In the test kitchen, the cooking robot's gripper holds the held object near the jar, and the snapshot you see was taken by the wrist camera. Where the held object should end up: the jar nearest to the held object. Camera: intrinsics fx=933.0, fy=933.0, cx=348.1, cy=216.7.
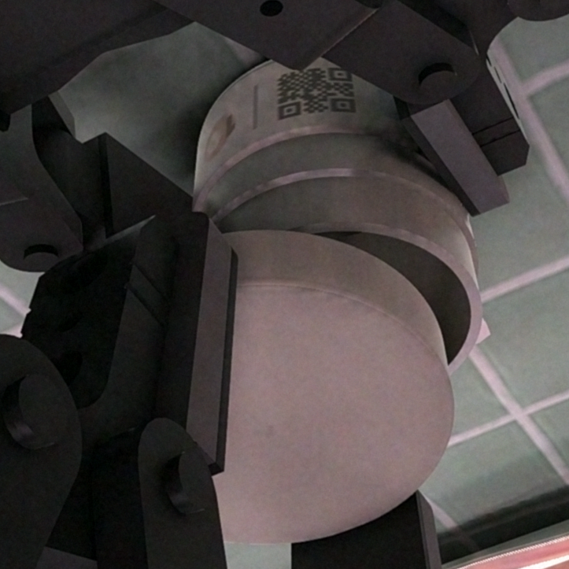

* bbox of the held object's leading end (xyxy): [86, 228, 443, 486]
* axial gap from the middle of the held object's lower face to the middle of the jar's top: 8.5 mm
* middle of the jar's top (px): [337, 329]
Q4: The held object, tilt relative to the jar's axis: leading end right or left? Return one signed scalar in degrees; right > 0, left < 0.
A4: 0
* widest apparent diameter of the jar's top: 294 px
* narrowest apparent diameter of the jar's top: 193 px
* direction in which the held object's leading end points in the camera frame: [-0.06, -0.58, 0.81]
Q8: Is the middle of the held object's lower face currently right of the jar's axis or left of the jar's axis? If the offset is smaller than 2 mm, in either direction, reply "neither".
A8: left
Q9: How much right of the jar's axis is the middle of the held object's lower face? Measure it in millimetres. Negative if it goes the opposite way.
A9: -11.0
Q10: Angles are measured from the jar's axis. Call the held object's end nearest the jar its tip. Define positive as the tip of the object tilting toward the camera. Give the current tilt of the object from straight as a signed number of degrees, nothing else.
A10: -7
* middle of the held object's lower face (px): [267, 371]
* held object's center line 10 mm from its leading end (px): [266, 422]
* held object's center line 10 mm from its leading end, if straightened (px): [267, 428]
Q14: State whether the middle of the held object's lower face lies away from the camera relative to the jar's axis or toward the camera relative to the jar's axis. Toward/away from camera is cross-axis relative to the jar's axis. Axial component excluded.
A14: toward
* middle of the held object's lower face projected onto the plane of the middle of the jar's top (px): [267, 328]
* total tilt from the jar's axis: 7°
